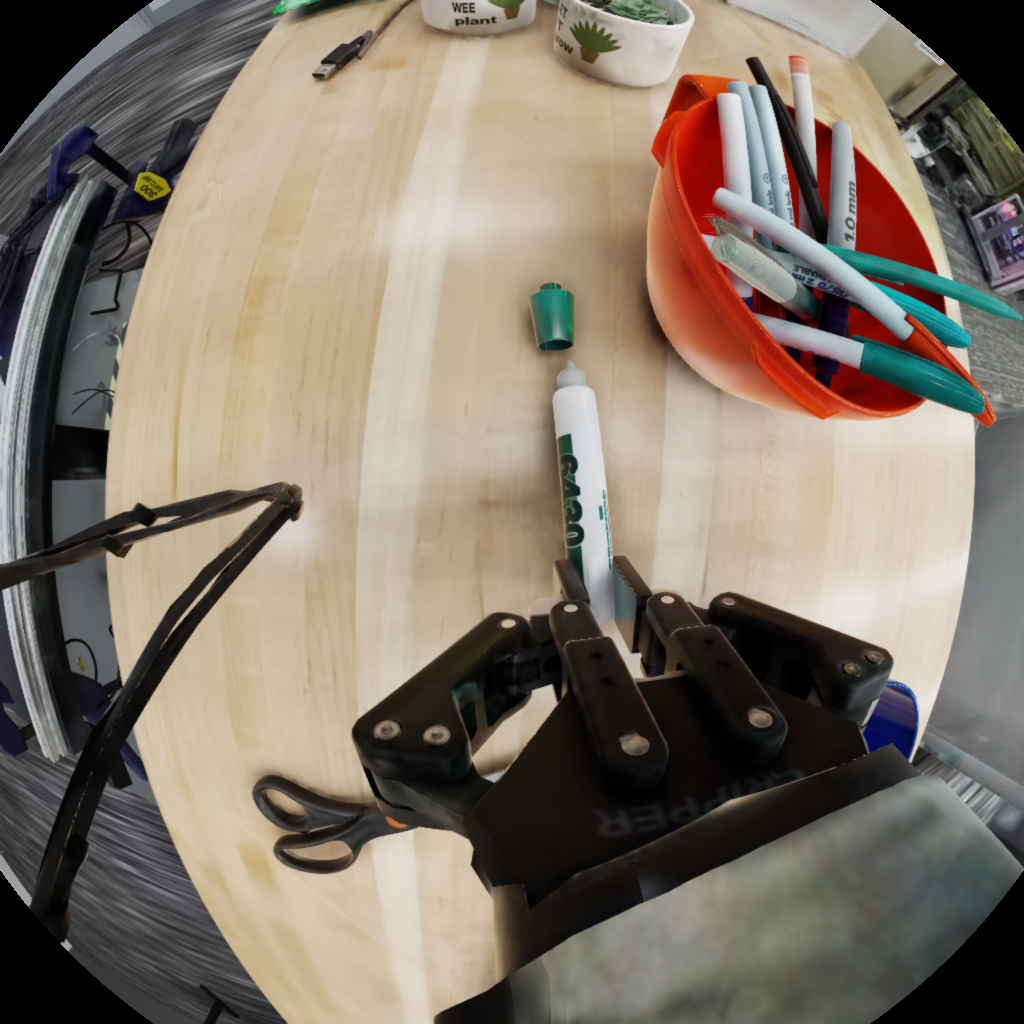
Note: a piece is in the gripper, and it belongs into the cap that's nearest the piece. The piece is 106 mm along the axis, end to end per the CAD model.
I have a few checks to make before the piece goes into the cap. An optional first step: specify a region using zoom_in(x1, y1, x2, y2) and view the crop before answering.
zoom_in(490, 320, 650, 480)
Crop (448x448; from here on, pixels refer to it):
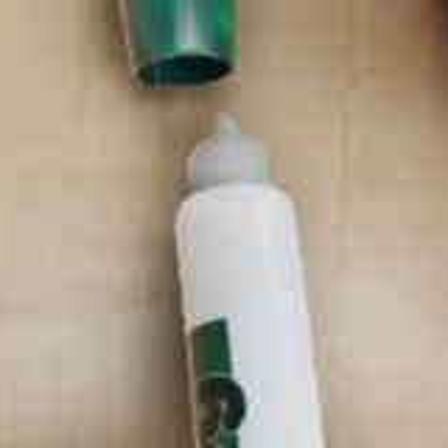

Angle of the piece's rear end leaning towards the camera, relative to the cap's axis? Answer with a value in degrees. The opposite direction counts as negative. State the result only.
10.1

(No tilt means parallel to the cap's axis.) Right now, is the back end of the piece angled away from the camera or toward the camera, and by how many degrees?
Toward the camera, 10.1 degrees

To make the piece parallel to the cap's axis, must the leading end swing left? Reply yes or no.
no

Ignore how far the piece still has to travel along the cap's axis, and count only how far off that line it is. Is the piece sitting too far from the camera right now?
Yes

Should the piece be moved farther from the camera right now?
No
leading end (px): (221, 113)
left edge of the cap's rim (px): (137, 74)
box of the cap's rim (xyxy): [137, 55, 231, 85]
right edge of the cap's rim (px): (231, 67)
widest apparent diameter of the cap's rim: 95 px
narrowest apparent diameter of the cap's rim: 29 px
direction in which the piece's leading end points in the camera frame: [-0.07, -0.99, 0.12]
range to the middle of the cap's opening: 18.2 cm
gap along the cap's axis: 6 mm
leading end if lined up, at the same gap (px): (187, 108)
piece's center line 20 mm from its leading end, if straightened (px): (232, 242)
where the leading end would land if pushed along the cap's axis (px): (218, 76)
